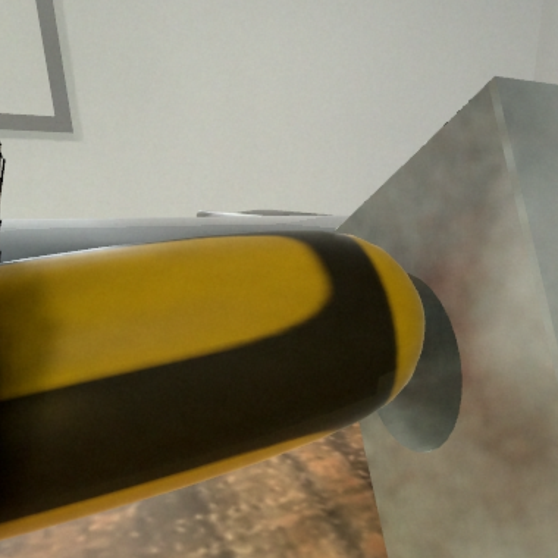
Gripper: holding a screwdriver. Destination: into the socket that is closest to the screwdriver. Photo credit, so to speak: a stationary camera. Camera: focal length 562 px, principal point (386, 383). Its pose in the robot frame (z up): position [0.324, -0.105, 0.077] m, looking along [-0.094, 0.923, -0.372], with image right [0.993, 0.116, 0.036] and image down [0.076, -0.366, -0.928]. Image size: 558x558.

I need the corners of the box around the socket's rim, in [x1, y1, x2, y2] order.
[362, 272, 462, 452]
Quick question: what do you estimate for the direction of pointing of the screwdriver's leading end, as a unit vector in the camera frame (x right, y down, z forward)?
[0.85, -0.24, 0.46]
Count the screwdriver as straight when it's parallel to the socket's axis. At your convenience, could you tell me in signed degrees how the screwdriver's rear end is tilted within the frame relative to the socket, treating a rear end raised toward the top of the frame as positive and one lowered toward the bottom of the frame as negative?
-4.6°
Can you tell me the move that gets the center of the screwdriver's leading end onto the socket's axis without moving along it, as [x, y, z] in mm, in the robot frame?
[-2.3, 3.0, -9.0]
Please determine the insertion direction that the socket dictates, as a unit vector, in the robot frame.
[0.79, 0.61, 0.00]
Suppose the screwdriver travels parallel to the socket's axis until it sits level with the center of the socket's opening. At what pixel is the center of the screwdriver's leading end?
(423, 310)
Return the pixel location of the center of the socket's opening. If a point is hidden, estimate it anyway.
(405, 364)
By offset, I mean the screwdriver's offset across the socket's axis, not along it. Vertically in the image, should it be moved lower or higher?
Lower
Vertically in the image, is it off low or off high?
High
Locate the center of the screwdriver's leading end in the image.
(409, 311)
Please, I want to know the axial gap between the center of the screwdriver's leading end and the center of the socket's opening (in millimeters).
2.3 mm
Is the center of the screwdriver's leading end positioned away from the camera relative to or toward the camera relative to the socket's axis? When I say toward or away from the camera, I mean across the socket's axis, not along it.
toward
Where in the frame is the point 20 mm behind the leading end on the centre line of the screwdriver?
(267, 343)
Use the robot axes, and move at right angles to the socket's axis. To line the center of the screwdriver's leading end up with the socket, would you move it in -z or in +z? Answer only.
-z
